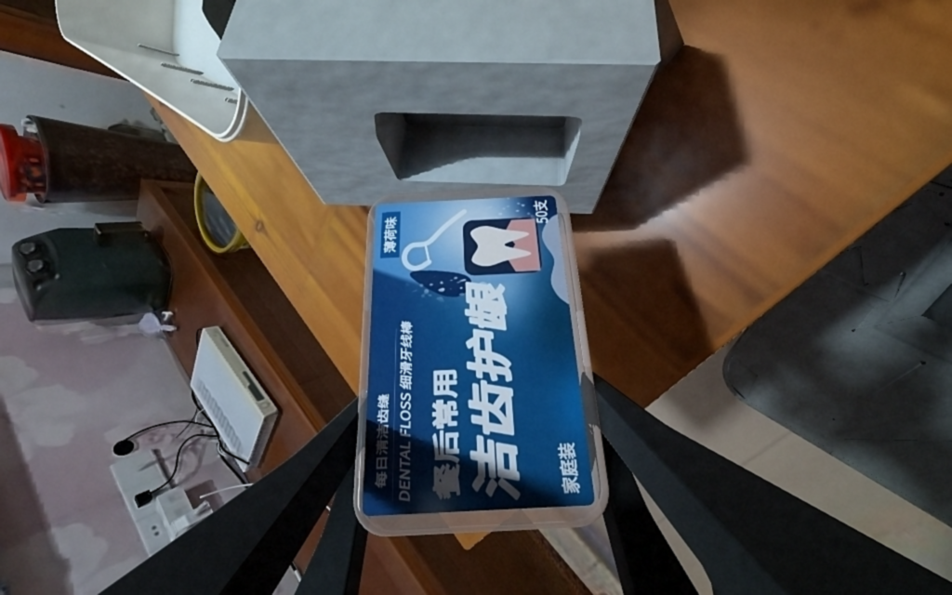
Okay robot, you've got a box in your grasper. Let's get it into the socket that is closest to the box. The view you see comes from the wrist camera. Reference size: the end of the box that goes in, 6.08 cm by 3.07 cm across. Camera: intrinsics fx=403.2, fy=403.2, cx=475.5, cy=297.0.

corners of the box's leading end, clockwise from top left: (379, 191), (552, 180), (539, 230), (399, 239)
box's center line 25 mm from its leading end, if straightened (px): (461, 283)

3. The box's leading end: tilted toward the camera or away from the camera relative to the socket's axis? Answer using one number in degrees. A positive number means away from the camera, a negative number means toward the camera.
1.0

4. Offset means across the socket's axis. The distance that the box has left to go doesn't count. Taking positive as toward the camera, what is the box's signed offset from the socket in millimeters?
-7.4 mm

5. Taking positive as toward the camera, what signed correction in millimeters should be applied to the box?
+7.4 mm
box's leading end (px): (467, 212)

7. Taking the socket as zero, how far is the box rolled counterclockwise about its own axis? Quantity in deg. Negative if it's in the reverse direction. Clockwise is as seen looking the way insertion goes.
-1.2

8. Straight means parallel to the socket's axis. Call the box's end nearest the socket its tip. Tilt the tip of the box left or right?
Right

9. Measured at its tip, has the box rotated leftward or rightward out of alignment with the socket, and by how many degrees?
Leftward, 6.9°

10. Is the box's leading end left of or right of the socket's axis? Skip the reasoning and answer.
left
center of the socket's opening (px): (476, 152)
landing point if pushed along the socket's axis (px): (471, 166)
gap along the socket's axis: 18.2 mm
